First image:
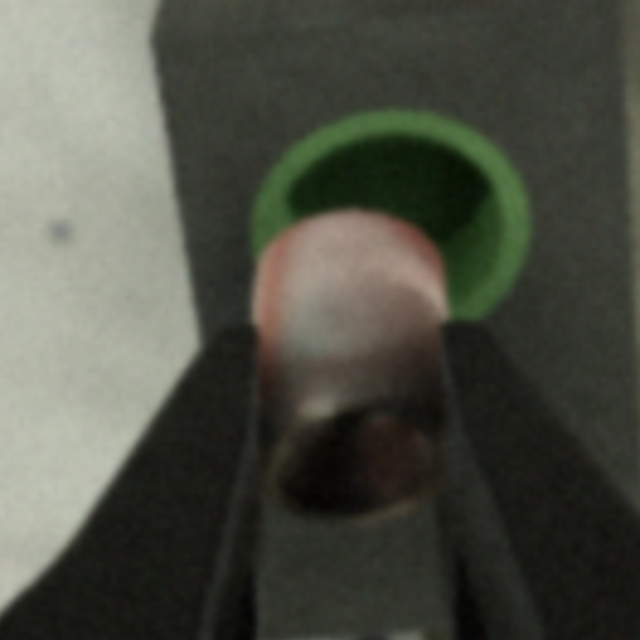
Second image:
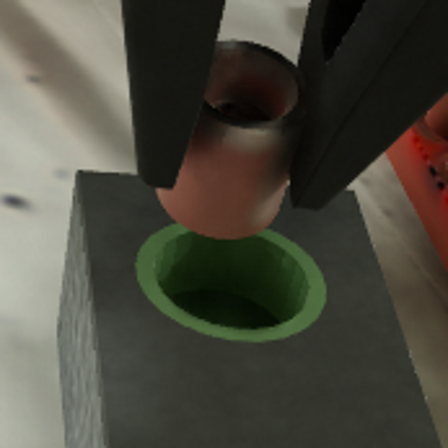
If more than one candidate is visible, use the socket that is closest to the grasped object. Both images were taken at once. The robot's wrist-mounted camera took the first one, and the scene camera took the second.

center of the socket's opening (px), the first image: [390, 231]
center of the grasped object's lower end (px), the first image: [350, 279]
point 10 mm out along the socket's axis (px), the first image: [396, 301]
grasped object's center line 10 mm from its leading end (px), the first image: [353, 384]
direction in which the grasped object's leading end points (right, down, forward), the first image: [-0.01, -0.54, 0.84]
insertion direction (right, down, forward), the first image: [0.00, -0.35, 0.94]
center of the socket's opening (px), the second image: [232, 276]
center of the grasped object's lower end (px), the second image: [218, 190]
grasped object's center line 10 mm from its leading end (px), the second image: [236, 129]
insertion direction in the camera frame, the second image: [-0.22, 0.68, 0.70]
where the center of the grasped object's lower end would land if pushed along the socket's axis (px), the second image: [202, 261]
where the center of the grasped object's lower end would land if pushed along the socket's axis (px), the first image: [347, 208]

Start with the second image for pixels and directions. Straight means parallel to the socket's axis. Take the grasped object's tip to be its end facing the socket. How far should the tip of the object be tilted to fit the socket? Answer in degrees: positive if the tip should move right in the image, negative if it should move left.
+2.6°

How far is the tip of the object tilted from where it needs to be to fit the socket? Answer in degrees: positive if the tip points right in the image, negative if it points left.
-2.6°

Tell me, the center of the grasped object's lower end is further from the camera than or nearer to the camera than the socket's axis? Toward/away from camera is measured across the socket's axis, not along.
further

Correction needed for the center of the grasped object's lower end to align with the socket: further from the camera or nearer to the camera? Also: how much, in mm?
1.5 mm nearer

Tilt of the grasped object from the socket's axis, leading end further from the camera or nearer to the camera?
further

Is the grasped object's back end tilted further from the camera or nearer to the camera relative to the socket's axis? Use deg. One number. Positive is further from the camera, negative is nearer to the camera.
-12.3

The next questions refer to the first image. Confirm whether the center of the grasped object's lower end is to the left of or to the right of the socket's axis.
left

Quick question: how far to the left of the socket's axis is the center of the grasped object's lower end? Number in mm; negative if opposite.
3.3
